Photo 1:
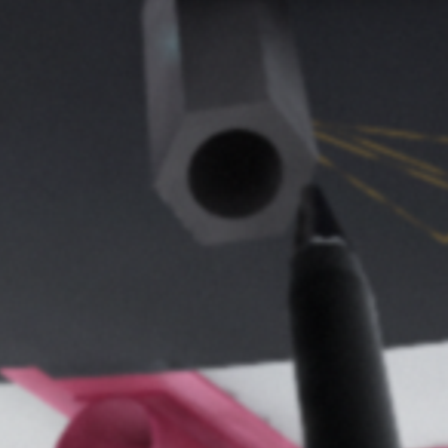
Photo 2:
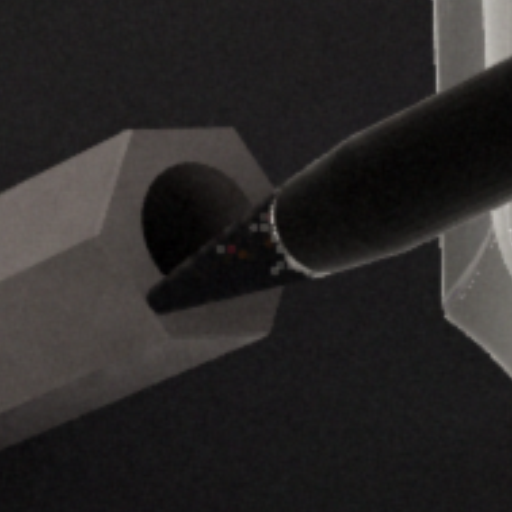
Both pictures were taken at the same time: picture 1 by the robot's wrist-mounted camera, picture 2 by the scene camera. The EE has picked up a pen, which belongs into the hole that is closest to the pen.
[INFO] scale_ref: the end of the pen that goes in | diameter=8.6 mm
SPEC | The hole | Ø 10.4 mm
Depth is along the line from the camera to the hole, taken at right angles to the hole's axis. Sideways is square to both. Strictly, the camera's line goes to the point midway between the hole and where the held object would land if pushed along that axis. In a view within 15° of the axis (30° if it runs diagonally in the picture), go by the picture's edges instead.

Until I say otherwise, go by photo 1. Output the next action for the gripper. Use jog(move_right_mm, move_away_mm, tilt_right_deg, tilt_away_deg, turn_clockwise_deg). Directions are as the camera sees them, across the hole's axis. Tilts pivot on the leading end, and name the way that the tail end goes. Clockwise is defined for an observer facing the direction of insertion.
jog(-7.7, -3.0, 1, -1, 0)
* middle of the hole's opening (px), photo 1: (235, 174)
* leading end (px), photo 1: (310, 192)
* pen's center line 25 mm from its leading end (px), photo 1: (327, 293)
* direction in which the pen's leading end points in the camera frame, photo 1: [0.06, -0.58, 0.81]
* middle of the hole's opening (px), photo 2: (201, 230)
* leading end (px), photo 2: (158, 300)
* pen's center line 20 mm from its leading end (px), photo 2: (315, 224)
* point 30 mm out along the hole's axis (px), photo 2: (445, 116)
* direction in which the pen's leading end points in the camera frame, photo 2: [-0.54, 0.26, 0.80]
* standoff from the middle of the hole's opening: 1.8 mm
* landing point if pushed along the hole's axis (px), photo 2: (144, 306)
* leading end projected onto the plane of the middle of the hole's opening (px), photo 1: (309, 186)
